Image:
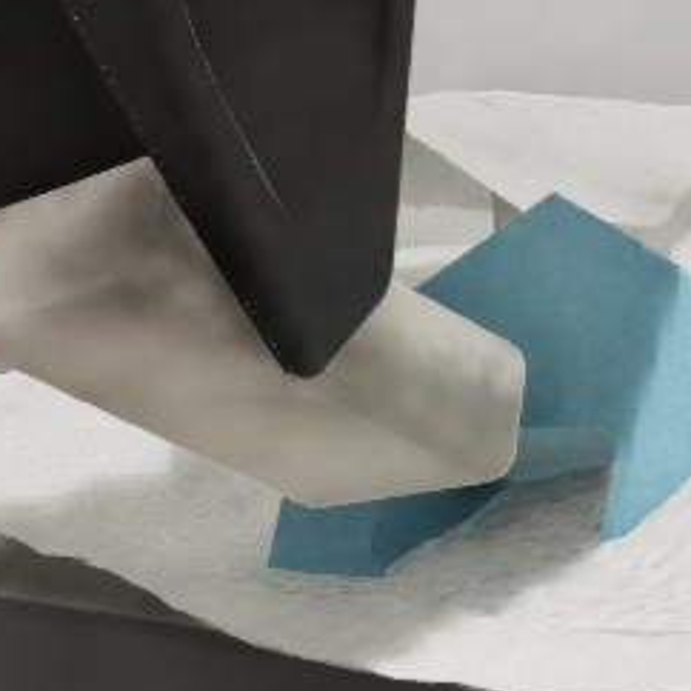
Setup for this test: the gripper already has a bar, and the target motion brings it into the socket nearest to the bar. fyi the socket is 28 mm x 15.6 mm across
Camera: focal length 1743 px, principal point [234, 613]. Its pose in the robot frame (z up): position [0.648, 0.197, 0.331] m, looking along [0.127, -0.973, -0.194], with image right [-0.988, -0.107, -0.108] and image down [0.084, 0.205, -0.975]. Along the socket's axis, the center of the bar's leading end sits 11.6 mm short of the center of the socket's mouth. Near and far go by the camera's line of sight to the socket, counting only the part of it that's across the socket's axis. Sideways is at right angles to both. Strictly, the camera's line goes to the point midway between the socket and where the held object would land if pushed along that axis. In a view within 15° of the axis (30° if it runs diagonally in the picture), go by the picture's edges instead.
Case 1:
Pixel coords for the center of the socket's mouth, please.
[486, 503]
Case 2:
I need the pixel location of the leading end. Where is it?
[422, 434]
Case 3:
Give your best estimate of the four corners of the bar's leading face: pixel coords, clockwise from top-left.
[331, 393], [536, 352], [524, 483], [317, 512]
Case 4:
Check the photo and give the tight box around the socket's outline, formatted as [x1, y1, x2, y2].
[364, 425, 621, 585]
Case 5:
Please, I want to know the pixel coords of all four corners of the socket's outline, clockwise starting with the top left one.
[394, 430], [621, 425], [590, 585], [364, 573]
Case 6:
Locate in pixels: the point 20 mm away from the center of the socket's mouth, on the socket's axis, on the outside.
[359, 440]
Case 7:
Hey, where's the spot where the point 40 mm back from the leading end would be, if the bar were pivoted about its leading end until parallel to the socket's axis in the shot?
[116, 275]
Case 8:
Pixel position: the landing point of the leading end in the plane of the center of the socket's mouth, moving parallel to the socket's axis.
[493, 471]
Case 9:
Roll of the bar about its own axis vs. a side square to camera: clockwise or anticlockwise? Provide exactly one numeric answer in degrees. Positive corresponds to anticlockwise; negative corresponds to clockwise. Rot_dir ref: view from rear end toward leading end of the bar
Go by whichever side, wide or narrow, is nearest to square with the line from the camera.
29
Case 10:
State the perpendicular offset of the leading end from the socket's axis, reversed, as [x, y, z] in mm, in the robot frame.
[0.9, 1.2, -3.0]
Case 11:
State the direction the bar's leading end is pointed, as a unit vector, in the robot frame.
[-0.57, -0.70, -0.44]
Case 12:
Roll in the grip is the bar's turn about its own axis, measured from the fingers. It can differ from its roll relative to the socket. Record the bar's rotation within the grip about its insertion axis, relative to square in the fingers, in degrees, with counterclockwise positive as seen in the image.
+7°
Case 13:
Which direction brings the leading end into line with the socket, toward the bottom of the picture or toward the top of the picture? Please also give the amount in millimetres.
Down, 3.1 mm
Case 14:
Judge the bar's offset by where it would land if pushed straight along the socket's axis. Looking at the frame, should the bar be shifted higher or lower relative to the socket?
Lower
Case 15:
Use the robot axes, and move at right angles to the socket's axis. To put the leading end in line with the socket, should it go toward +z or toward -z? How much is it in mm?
-z, 3.0 mm
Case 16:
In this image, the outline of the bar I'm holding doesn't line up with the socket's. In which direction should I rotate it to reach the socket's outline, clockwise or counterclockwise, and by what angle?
Clockwise, 7°.
